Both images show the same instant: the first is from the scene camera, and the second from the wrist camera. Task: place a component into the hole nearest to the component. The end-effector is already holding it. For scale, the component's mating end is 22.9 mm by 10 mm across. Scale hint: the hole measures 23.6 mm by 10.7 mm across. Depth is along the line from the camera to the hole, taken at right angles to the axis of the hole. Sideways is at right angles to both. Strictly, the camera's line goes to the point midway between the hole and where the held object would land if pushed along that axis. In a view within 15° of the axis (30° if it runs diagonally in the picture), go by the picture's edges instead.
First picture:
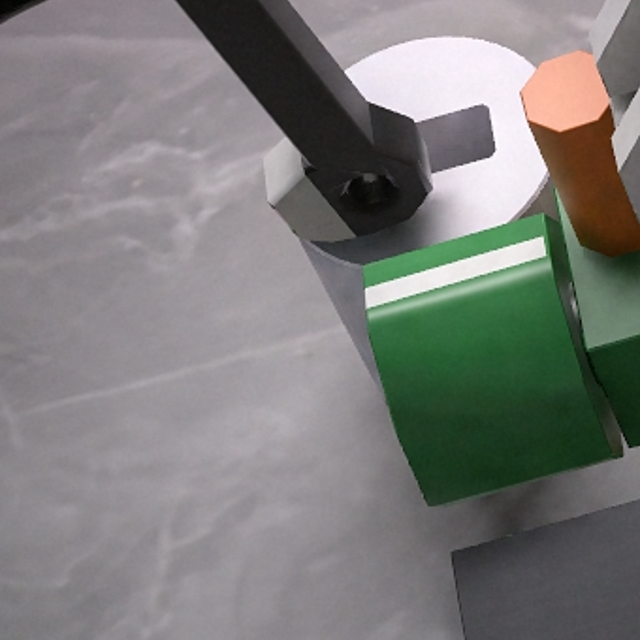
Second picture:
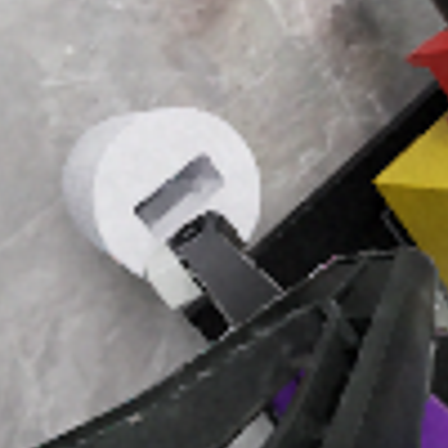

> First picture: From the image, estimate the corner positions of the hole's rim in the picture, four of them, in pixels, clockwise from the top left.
(339, 143), (488, 102), (497, 155), (346, 197)

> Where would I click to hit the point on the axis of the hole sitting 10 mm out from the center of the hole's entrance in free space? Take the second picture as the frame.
(194, 199)

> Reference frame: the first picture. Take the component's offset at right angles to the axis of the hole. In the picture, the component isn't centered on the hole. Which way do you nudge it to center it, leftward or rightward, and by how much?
Rightward, 8.8 mm

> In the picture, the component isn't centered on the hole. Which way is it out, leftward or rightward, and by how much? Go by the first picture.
Leftward, 8.8 mm

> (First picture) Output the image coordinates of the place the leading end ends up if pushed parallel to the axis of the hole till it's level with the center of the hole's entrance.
(383, 214)

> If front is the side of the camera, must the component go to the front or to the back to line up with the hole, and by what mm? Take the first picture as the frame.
To the back, 8.6 mm.

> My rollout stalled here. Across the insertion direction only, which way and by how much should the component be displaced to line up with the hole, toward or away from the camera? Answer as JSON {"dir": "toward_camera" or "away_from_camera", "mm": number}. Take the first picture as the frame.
{"dir": "away_from_camera", "mm": 8.6}

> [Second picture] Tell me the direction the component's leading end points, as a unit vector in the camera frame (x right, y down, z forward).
[-0.16, -0.08, 0.98]

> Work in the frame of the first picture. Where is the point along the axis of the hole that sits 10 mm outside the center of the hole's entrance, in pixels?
(398, 109)

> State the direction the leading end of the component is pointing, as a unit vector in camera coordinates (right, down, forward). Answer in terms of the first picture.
[0.43, 0.54, 0.72]

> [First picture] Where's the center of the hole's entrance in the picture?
(417, 149)

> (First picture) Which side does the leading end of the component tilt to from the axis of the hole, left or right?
Right

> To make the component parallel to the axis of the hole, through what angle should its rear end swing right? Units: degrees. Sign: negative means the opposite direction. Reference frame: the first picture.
9

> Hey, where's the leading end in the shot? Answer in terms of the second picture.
(187, 246)

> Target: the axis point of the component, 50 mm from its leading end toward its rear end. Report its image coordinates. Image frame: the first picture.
(222, 12)

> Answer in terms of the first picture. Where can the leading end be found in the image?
(380, 207)

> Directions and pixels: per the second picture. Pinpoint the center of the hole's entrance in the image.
(180, 195)

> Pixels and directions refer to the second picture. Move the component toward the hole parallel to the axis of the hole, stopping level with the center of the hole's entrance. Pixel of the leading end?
(185, 245)

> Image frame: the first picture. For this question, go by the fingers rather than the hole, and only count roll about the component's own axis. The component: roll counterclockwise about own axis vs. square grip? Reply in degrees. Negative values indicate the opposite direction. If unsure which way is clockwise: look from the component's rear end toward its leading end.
-1

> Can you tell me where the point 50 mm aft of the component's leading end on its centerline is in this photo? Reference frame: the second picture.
(245, 316)
